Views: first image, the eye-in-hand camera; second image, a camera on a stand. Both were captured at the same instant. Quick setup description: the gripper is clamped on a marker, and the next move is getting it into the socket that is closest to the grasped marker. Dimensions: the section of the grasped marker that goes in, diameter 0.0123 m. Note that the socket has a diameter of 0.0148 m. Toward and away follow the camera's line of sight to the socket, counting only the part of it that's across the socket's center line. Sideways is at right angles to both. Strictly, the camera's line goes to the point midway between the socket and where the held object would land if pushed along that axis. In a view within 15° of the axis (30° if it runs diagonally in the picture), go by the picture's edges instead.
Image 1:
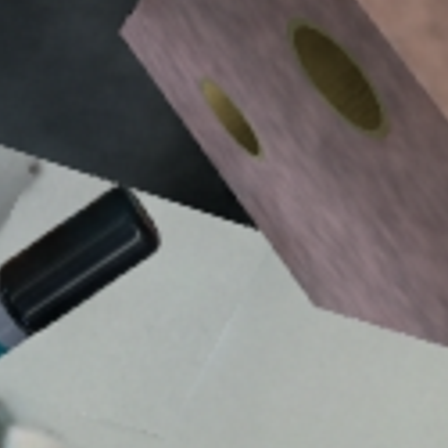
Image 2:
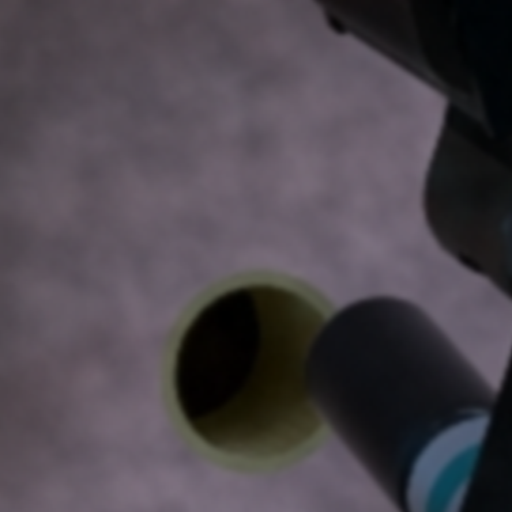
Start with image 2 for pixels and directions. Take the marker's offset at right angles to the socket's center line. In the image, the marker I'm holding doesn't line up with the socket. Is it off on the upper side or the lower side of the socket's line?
upper
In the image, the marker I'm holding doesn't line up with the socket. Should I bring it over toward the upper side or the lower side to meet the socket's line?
lower
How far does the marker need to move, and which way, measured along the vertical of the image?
4.7 mm toward the bottom
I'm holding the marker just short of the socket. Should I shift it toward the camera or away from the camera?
I should shift it toward the camera.
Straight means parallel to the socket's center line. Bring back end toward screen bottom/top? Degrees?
Toward screen top, 13°
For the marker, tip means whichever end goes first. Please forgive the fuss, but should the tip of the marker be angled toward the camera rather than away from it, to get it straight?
No
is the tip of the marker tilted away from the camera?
no
